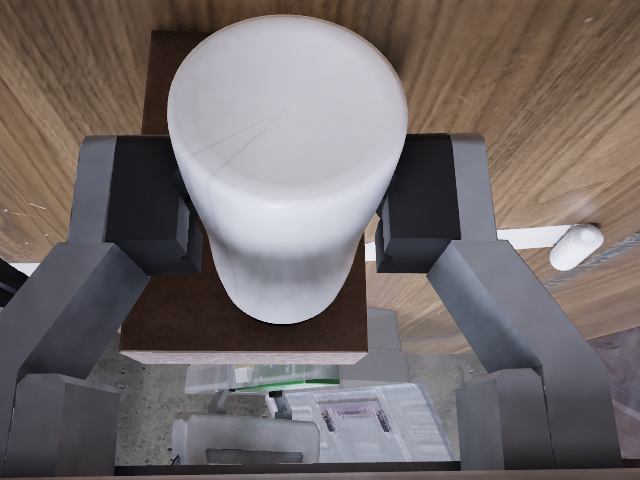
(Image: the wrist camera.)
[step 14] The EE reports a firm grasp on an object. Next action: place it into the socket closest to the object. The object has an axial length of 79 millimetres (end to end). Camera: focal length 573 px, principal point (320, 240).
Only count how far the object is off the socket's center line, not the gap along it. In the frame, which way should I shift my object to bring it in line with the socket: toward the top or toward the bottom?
top
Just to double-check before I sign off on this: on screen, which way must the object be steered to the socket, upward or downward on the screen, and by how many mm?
Upward, 3.4 mm
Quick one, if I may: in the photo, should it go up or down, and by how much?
Up, 3.4 mm
